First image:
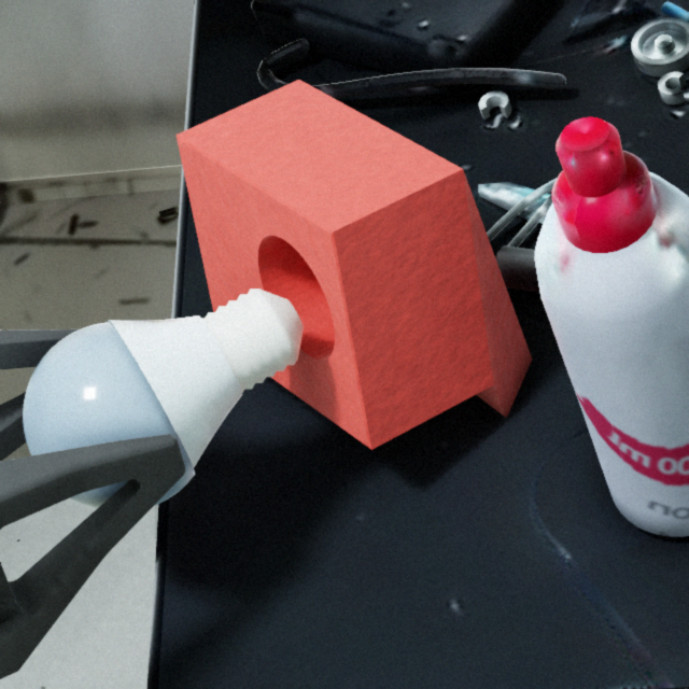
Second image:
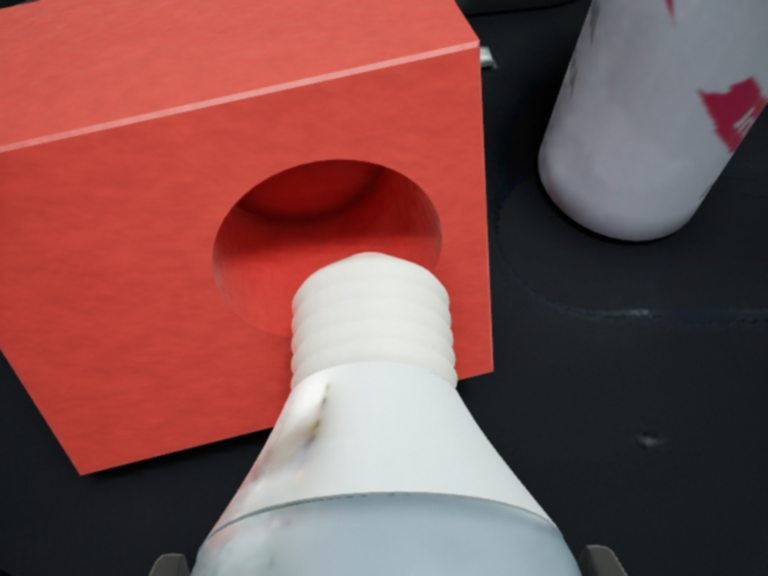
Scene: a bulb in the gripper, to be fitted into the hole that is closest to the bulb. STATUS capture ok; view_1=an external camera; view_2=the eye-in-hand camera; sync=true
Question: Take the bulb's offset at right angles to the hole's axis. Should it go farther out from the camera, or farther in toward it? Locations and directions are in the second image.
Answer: Farther in toward the camera, 1.3 mm.
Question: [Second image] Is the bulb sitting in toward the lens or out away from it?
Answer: out
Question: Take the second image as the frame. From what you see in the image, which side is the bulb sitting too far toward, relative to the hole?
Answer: The right
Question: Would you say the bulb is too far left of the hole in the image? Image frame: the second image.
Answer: No
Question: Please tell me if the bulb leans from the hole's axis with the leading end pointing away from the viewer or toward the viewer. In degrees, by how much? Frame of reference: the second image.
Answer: toward, 11°
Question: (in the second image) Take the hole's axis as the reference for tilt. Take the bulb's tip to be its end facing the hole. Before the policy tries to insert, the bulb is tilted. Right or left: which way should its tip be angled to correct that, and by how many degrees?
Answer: Left, 12 degrees
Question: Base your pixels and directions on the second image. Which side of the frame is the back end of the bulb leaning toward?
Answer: Left
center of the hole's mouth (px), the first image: [295, 298]
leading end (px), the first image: [295, 313]
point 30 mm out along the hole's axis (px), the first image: [211, 339]
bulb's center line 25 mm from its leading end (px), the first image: [221, 355]
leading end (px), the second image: [369, 269]
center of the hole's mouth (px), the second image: [329, 257]
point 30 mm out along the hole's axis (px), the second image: [365, 387]
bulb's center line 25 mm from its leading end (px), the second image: [374, 401]
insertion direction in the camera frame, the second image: [-0.22, -0.67, 0.71]
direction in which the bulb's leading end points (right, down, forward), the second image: [-0.05, -0.83, 0.56]
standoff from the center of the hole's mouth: 4.4 mm
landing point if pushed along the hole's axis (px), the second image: [363, 253]
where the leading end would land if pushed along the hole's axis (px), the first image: [307, 307]
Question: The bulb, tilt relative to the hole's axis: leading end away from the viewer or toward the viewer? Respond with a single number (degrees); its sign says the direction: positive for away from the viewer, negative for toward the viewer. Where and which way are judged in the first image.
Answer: -16
